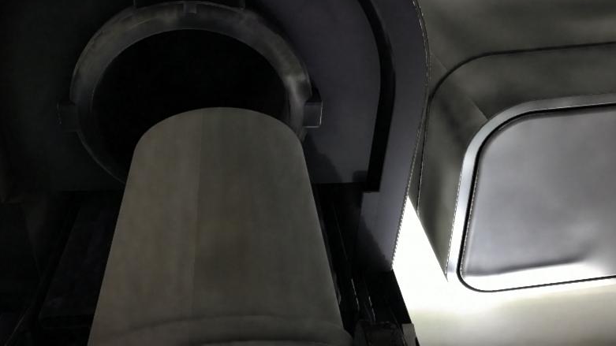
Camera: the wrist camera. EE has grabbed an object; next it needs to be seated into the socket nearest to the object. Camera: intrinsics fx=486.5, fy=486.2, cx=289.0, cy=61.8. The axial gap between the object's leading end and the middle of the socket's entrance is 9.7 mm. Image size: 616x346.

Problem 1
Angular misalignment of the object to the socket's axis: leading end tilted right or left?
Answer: left
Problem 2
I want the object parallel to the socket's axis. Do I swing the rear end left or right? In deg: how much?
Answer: 3° left
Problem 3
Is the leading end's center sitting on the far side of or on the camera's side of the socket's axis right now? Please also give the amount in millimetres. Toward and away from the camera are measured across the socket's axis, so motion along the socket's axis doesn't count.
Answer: 3.3 mm to the far side
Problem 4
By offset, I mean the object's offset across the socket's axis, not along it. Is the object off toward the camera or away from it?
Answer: away
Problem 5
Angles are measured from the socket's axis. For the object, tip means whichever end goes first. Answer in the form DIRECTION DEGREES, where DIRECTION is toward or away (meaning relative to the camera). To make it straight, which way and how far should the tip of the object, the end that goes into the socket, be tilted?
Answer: away 19
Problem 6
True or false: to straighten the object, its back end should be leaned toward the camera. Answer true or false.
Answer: true
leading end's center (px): [220, 157]
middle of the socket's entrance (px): [193, 118]
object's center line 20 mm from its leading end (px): [220, 243]
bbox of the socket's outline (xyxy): [93, 30, 289, 191]
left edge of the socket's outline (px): [91, 112]
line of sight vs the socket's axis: 34°
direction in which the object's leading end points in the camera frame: [-0.10, -0.72, 0.69]
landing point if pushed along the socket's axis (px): [221, 131]
